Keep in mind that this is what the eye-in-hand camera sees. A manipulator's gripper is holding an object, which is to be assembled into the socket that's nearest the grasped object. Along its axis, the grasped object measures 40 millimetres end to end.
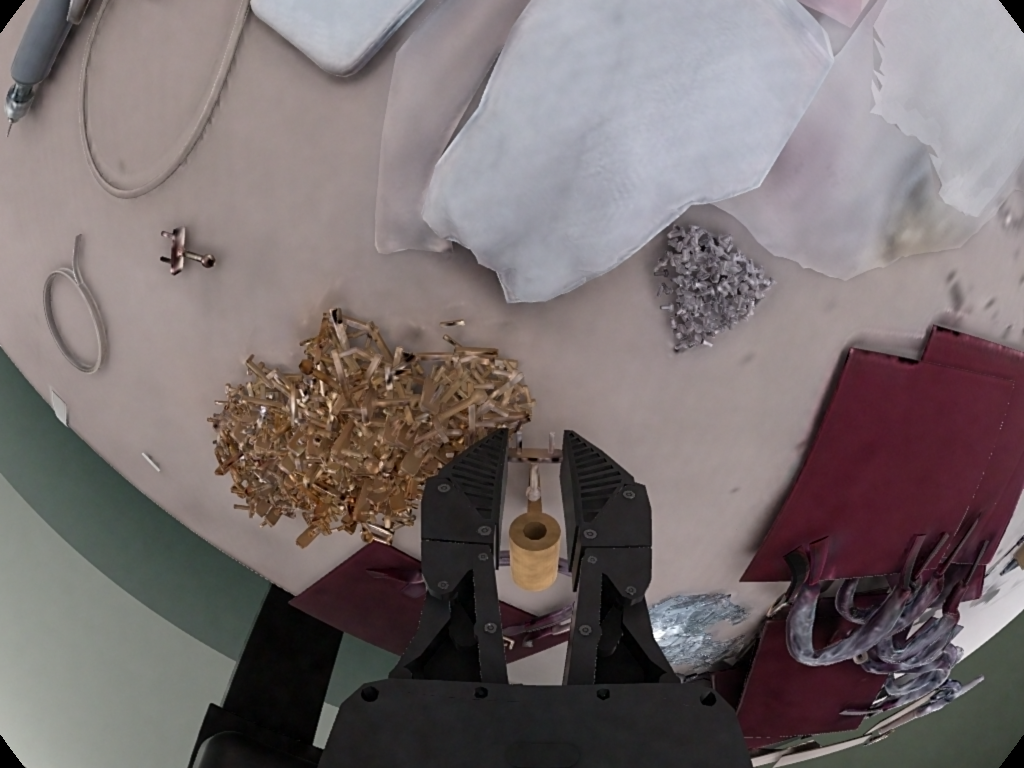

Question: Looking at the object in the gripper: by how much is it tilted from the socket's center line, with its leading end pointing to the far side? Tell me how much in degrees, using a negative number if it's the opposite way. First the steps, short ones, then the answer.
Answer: If it were straight, the object would be seen about 43° from end-on
It's seen about 49° from end-on
Its back end leans 49 - 43 = 6° to the far side, so its leading end points to the near side
Answer: -6

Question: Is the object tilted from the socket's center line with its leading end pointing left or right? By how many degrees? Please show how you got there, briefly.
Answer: Leading end at (533, 498)
30 mm back along its center line: (535, 450)
If it were straight, that would be at (534, 454)
The difference has a component of 1.1 px right
At about 2.15 px/mm, that's 1.1 / 2.15 = 0.5 mm
Its back end leans asin(0.5 / 30) = 1° that way, so its leading end points left
Answer: 1° left

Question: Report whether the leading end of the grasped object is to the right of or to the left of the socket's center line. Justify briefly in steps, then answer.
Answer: Leading end at (533, 498), socket at (534, 530)
Gap along the axis ≈ 3.5 mm
Pushed straight in, it lands at (533, 503)
Its miss has a component of 2.0 px left
Scale that way ≈ 2.01 px/mm
Offset = 2.0 / 2.01 = 1.0 mm
Answer: left

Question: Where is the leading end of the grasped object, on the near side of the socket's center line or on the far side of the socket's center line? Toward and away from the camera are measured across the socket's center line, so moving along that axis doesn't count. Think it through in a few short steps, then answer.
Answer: Leading end at (533, 498), socket at (534, 530)
Gap along the axis ≈ 3.5 mm
Pushed straight in, it lands at (533, 503)
Its miss has a component of 27.3 px to the far side
Scale that way ≈ 1.51 px/mm
Offset = 27.3 / 1.51 = 18.1 mm
Answer: far side
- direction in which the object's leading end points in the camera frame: [0.00, 0.90, 0.43]
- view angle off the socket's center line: 39°
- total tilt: 6°
